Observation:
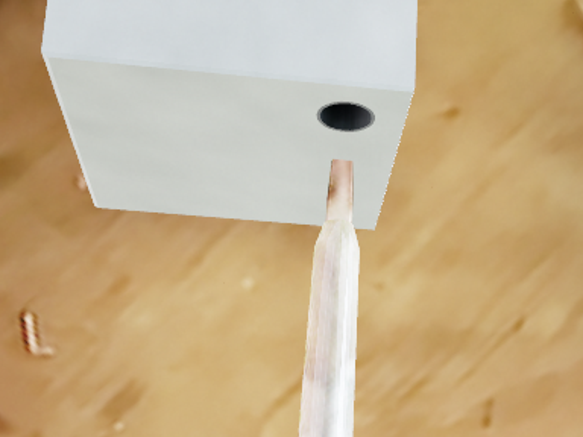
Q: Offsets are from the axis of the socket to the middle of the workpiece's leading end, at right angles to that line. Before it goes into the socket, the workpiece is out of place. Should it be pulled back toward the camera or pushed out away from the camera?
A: Pushed out
